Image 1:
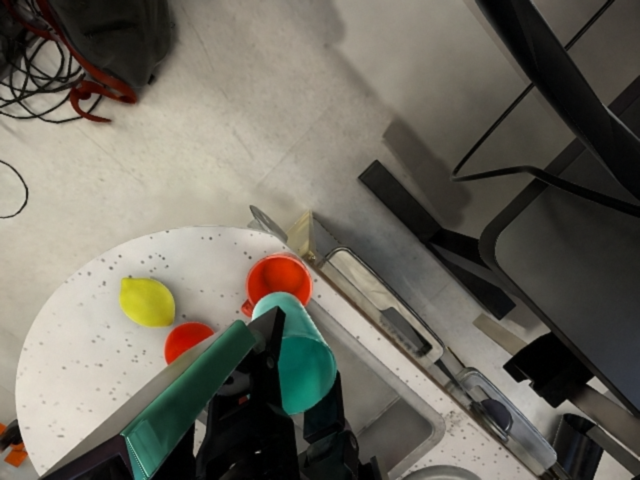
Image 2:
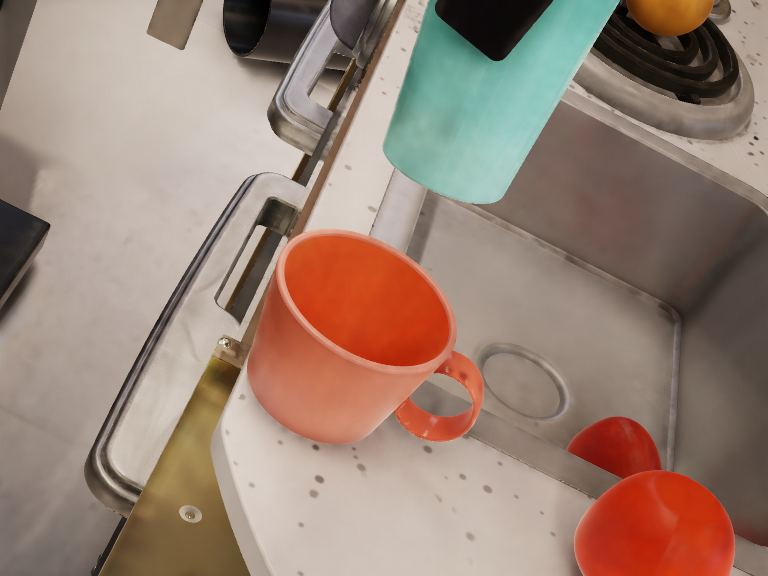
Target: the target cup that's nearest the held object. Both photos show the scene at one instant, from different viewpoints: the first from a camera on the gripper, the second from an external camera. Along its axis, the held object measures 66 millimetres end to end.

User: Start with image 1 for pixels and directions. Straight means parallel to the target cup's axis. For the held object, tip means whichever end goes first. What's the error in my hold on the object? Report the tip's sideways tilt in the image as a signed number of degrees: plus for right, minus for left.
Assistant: -13°
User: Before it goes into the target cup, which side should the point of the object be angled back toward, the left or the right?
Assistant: It should be angled back toward the right.
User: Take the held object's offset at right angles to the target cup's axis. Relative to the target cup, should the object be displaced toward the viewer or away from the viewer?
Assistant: Toward the viewer
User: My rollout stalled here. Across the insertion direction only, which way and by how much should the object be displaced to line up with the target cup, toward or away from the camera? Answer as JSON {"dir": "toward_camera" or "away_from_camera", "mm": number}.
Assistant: {"dir": "toward_camera", "mm": 3}
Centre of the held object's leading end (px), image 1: (278, 314)
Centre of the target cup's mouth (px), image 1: (279, 287)
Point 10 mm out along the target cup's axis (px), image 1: (277, 291)
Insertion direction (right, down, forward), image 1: [-0.03, -0.19, 0.98]
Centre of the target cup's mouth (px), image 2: (369, 296)
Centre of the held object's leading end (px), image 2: (442, 171)
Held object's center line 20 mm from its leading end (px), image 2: (469, 108)
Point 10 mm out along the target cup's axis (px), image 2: (383, 273)
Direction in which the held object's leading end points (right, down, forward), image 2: [-0.37, 0.83, 0.42]
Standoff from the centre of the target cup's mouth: 46 mm
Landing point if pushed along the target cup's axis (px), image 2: (373, 285)
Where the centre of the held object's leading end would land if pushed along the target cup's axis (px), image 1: (283, 291)
